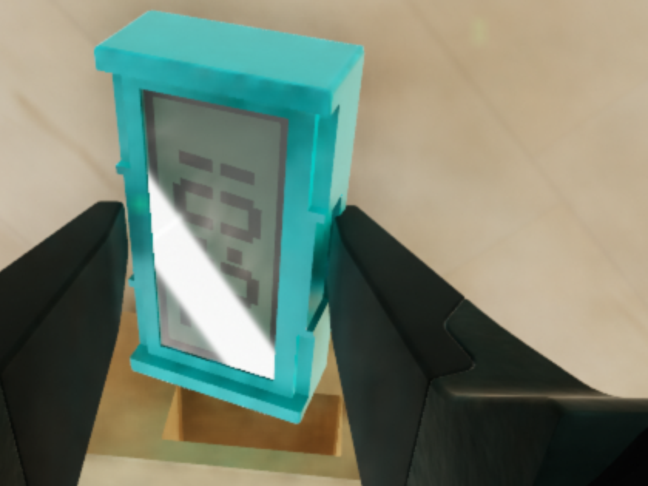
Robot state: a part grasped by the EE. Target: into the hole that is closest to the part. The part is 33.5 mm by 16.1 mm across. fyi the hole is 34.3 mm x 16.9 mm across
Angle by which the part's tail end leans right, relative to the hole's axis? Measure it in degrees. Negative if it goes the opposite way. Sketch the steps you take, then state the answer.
Leading end at (229, 368)
50 mm back along its center line: (230, 127)
If it were straight, that would be at (230, 112)
The difference has a component of 0.9 px right
At about 6.76 px/mm, that's 0.9 / 6.76 = 0.1 mm
Its tail end leans asin(0.1 / 50) = 0° that way
=> 0
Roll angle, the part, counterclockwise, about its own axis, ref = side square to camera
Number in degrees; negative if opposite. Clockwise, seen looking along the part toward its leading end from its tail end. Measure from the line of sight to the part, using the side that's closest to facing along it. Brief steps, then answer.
Across its leading end, its midline runs from (150, 343) to (314, 394)
Square to the camera, that would run from (140, 367) to (318, 368)
So it's rolled about 23° clockwise
=> -23
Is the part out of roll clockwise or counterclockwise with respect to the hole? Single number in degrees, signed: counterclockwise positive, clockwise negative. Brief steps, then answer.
Across its leading end, its midline runs from (150, 343) to (314, 394)
Matched to the hole, that would run from (142, 359) to (318, 376)
So it's rolled about 16° clockwise
=> -16
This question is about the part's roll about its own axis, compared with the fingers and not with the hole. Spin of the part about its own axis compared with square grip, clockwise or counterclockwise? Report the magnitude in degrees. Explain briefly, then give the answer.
Across its leading end, its midline runs from (150, 343) to (314, 394)
Square in the fingers, that would run from (140, 366) to (318, 369)
So it's rolled about 22° clockwise
=> Clockwise, 22 deg
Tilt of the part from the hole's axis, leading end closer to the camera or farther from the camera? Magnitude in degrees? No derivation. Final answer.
Farther, 6 deg
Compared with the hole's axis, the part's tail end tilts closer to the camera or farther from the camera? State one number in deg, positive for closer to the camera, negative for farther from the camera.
+6
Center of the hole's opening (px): (255, 416)
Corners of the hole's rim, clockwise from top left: (178, 381), (342, 395), (341, 456), (161, 439)
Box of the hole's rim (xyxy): [161, 381, 342, 456]
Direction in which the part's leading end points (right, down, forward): [-0.02, 0.77, 0.64]
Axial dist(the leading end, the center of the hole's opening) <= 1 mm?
No
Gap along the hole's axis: 12.8 mm
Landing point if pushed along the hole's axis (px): (229, 417)
